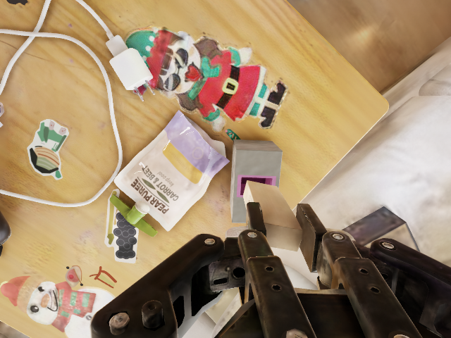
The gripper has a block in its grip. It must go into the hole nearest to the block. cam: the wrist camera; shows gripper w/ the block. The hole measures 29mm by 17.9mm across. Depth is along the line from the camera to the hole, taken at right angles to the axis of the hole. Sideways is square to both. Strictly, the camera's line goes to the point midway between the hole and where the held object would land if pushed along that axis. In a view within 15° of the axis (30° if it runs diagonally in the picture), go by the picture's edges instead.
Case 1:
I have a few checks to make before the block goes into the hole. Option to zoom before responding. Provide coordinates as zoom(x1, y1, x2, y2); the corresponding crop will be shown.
zoom(190, 140, 310, 260)
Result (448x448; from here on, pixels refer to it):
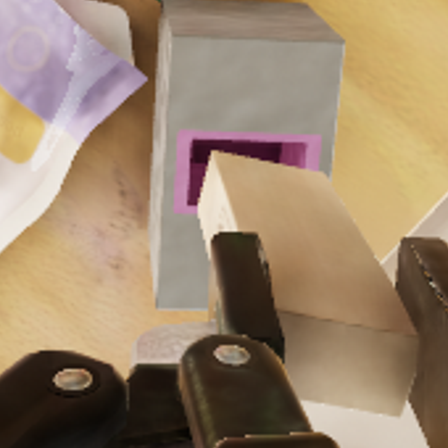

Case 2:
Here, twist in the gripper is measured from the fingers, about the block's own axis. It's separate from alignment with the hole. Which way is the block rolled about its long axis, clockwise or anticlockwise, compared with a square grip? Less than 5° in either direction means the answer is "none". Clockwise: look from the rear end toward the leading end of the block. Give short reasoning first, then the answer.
Across its leading end, its midline runs from (204, 179) to (317, 202)
Square in the fingers, that would run from (202, 190) to (319, 191)
So it's rolled about 11° clockwise
Answer: clockwise

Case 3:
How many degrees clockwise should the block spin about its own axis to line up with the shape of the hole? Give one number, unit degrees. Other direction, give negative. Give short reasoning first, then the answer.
Across its leading end, its midline runs from (204, 179) to (317, 202)
Matched to the hole, that would run from (202, 189) to (319, 193)
So it's rolled about 10° clockwise
Answer: -10

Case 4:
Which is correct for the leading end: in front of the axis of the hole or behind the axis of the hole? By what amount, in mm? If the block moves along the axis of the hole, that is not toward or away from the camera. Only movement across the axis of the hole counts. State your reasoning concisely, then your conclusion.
Leading end at (261, 191), hole at (246, 174)
Gap along the axis ≈ 40.3 mm
Pushed straight in, it lands at (238, 135)
Its miss has a component of 39.3 px toward the viewer
Scale that way ≈ 3.79 px/mm
Offset = 39.3 / 3.79 = 10.4 mm
Answer: 10.4 mm in front
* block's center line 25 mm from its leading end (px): (279, 235)
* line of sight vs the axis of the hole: 20°
